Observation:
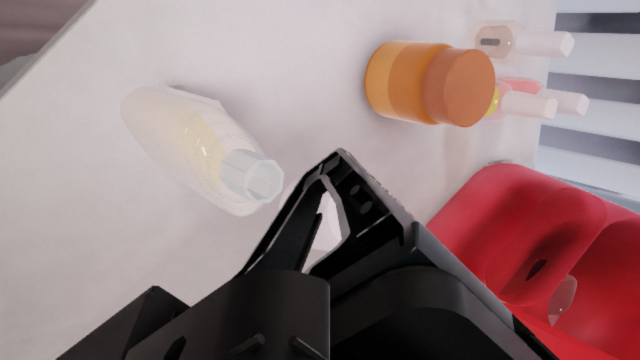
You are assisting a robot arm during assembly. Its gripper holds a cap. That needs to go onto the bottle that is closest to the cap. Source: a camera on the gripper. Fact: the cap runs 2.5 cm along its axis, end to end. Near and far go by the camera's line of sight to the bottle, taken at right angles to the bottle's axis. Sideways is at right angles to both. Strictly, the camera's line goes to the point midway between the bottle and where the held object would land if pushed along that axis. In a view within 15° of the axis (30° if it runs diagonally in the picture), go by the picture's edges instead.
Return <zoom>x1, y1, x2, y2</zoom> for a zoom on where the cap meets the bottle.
<zoom>140, 100, 330, 290</zoom>
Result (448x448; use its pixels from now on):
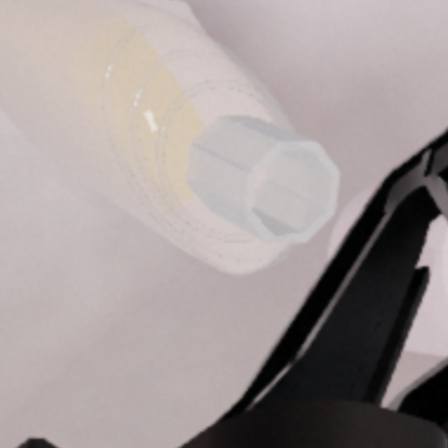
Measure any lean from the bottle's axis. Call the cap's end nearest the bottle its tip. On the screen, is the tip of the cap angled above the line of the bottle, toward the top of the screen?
No
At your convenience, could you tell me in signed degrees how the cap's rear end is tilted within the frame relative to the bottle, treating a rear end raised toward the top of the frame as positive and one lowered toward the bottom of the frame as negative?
+14°
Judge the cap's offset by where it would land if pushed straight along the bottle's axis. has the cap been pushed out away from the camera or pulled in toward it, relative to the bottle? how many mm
pulled in toward the camera, 4.7 mm
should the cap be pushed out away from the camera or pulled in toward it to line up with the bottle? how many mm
pushed out away from the camera, 4.7 mm
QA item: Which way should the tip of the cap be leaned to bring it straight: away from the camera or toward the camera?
The tip should be leaned 10° toward the camera.
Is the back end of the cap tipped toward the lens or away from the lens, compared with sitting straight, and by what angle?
Toward the lens, 10°
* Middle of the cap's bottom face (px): (402, 263)
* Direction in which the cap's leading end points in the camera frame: [-0.54, 0.05, 0.84]
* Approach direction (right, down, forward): [-0.57, -0.24, 0.78]
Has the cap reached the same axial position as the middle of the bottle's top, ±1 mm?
No
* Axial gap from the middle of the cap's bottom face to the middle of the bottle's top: 36.4 mm
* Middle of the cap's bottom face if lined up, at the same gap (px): (435, 262)
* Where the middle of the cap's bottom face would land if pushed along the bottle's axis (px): (262, 192)
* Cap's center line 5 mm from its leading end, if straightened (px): (426, 275)
